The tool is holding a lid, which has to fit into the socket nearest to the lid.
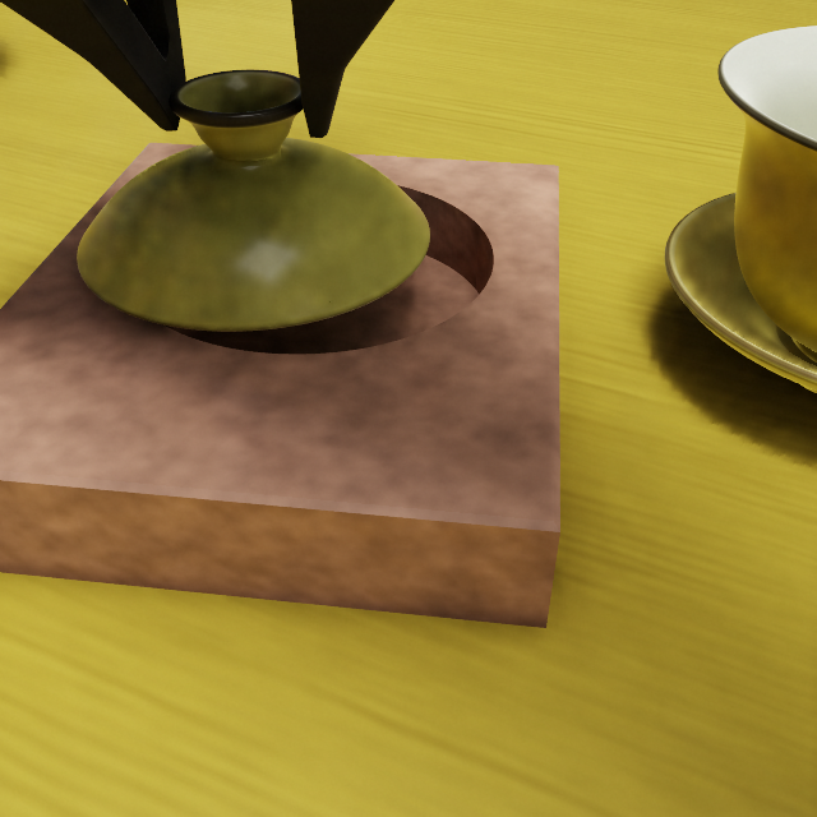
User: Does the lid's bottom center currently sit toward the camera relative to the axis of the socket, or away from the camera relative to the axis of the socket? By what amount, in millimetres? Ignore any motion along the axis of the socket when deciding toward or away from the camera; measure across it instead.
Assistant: Away, 4.9 mm
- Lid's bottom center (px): (257, 240)
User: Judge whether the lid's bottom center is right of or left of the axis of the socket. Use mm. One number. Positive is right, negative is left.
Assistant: -11.6
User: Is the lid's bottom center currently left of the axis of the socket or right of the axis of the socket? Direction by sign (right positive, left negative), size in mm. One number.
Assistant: -11.6
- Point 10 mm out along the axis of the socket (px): (309, 209)
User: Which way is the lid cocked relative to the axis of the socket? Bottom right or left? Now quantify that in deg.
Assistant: Right, 1°
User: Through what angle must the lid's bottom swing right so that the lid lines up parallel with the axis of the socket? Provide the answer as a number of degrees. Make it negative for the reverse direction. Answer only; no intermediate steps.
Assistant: -1
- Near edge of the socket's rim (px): (324, 353)
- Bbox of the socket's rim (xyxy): [125, 177, 493, 353]
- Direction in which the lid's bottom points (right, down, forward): [0.01, 0.80, 0.60]
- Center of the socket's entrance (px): (311, 252)
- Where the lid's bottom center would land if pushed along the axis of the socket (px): (257, 244)
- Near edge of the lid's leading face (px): (260, 332)
